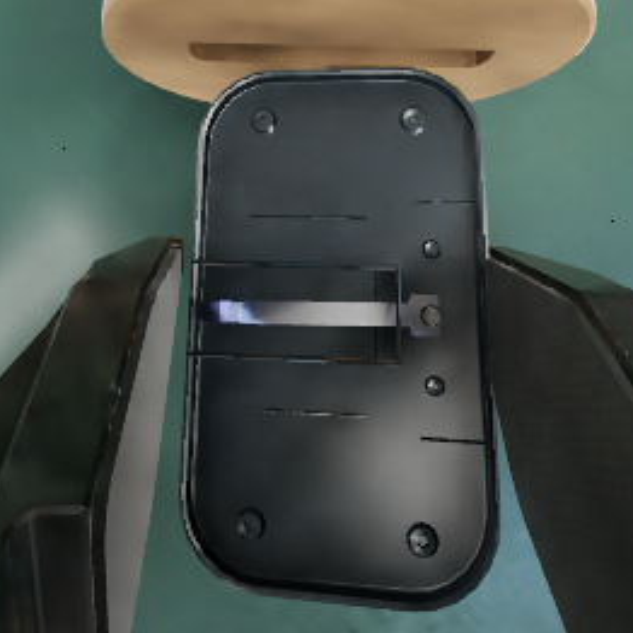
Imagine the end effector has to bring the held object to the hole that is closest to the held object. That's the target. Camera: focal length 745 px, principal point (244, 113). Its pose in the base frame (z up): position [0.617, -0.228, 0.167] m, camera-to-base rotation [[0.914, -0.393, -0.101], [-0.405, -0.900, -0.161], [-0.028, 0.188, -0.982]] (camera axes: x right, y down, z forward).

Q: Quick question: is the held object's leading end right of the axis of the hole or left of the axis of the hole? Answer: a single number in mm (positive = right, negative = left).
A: -0.2

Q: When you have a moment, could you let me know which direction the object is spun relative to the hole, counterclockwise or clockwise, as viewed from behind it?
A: Counterclockwise

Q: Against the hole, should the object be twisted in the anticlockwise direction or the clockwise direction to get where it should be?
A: clockwise

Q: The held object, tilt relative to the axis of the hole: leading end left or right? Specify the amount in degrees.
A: 1° right

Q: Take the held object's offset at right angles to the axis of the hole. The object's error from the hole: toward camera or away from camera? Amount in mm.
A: Away from camera, 1.6 mm.

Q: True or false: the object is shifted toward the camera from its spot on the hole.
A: False

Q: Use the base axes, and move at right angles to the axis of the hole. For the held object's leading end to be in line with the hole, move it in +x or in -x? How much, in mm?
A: 0.4 mm +x

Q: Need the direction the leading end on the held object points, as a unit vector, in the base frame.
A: [0.39, 0.81, -0.44]

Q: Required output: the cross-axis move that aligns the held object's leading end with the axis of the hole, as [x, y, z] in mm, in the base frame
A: [0.4, 0.6, 1.5]

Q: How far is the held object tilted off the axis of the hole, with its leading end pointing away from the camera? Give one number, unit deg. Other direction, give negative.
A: 0

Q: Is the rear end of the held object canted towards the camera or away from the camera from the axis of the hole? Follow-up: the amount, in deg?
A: 0°

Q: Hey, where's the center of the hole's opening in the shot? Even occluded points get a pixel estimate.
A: (338, 55)

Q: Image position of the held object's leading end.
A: (337, 72)

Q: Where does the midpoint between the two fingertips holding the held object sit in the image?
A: (334, 256)

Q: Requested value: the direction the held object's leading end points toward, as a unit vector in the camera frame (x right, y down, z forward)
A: [0.04, -0.96, 0.26]

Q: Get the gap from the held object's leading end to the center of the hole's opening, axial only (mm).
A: 2.1

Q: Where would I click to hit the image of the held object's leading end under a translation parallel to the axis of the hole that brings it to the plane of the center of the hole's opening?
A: (337, 59)

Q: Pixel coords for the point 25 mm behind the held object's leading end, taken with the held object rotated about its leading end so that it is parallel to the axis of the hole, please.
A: (337, 241)
